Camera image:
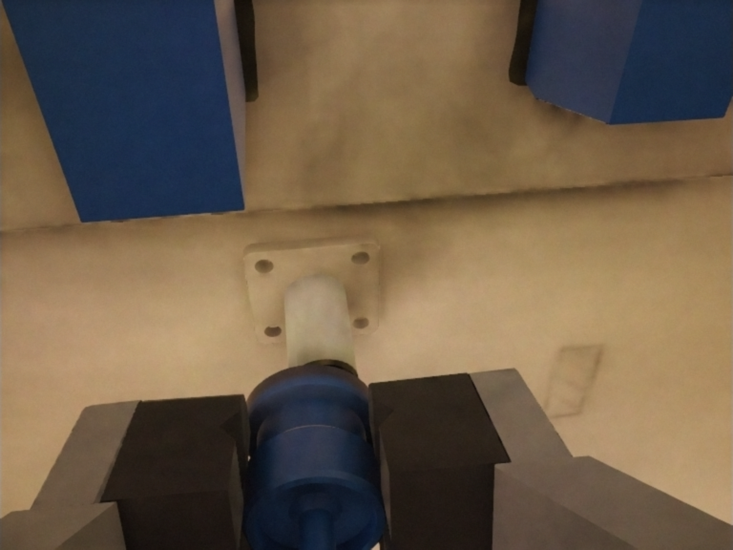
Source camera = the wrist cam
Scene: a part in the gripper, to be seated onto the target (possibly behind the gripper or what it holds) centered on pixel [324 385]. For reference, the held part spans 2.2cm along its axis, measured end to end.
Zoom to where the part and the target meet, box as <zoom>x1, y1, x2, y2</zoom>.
<zoom>150, 240, 460, 550</zoom>
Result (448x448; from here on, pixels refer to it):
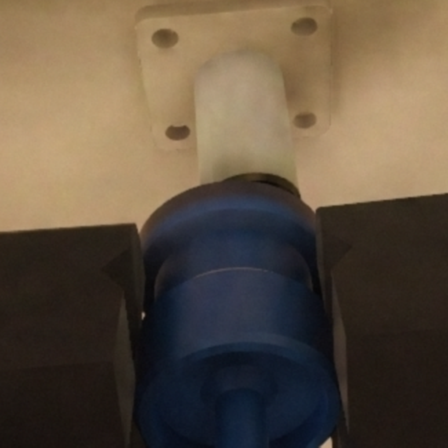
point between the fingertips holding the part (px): (233, 287)
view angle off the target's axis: 52.6°
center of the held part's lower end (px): (231, 252)
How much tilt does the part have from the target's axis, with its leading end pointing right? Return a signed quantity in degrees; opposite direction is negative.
+1.0
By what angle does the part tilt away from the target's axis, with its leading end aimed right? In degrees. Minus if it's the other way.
+1.0
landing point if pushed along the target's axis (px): (226, 182)
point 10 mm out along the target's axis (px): (262, 316)
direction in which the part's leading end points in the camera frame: [-0.10, -0.51, 0.85]
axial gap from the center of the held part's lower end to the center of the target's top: 6.7 mm
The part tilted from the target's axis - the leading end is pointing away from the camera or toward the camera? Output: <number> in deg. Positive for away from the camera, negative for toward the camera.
+12.5
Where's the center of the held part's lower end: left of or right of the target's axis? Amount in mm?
left, 1.9 mm
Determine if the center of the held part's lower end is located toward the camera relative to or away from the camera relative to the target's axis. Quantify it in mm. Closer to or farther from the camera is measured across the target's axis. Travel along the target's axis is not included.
toward, 4.0 mm
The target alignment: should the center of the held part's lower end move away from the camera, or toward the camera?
away
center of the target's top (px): (251, 210)
